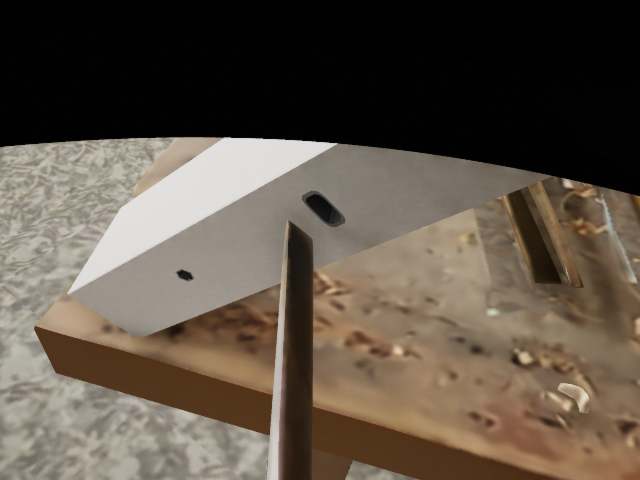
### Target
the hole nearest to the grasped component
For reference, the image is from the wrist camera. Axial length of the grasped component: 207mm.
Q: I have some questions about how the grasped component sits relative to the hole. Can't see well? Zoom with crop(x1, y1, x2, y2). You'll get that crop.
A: crop(190, 150, 420, 380)
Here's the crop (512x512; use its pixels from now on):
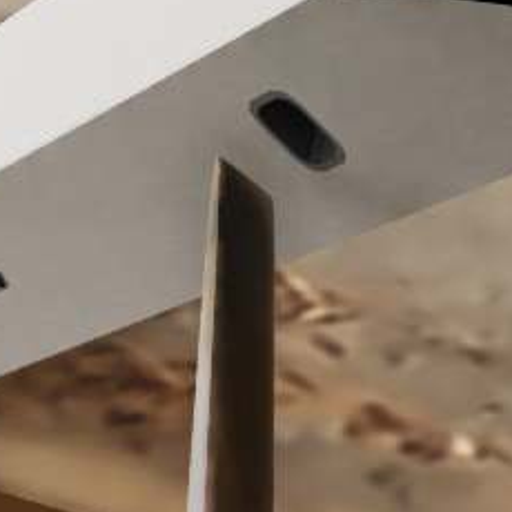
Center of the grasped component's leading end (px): (244, 177)
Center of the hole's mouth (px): (298, 132)
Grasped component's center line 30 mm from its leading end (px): (234, 420)
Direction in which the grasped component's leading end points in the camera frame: [0.01, -0.75, 0.66]
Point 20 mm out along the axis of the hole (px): (260, 270)
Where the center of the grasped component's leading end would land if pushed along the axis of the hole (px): (260, 126)
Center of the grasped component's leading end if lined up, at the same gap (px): (284, 184)
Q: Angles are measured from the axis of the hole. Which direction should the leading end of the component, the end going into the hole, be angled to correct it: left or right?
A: right
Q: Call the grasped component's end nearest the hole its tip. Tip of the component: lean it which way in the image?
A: Right
